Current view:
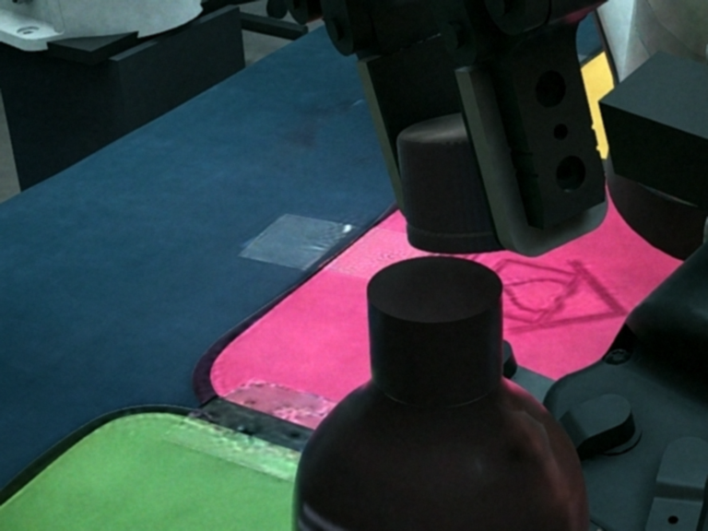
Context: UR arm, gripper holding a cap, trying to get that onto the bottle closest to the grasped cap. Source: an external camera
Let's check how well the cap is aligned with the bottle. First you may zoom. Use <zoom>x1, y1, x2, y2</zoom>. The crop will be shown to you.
<zoom>280, 40, 680, 440</zoom>
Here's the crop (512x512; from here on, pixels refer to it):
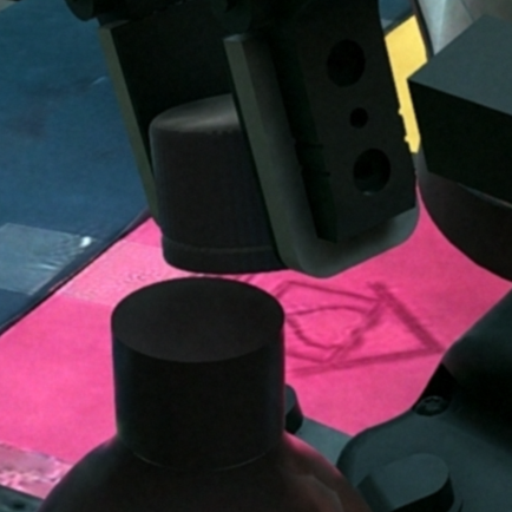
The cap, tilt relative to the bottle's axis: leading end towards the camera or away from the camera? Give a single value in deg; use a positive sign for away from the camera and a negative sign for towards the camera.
-13
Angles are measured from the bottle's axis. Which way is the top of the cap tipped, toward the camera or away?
away
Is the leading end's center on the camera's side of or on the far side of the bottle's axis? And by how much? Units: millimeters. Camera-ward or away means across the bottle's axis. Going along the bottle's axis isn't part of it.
3 mm to the far side
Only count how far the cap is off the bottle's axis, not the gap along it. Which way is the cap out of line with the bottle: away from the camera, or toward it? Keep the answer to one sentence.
It is out of line away from the camera.
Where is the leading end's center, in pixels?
(267, 248)
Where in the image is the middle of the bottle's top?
(197, 316)
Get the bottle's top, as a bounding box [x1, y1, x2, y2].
[111, 275, 285, 362]
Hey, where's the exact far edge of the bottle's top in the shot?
(198, 275)
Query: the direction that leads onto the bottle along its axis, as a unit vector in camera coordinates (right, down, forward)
[0.06, 0.88, 0.48]
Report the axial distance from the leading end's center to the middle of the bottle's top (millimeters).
10
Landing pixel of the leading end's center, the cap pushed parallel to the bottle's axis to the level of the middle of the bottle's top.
(268, 307)
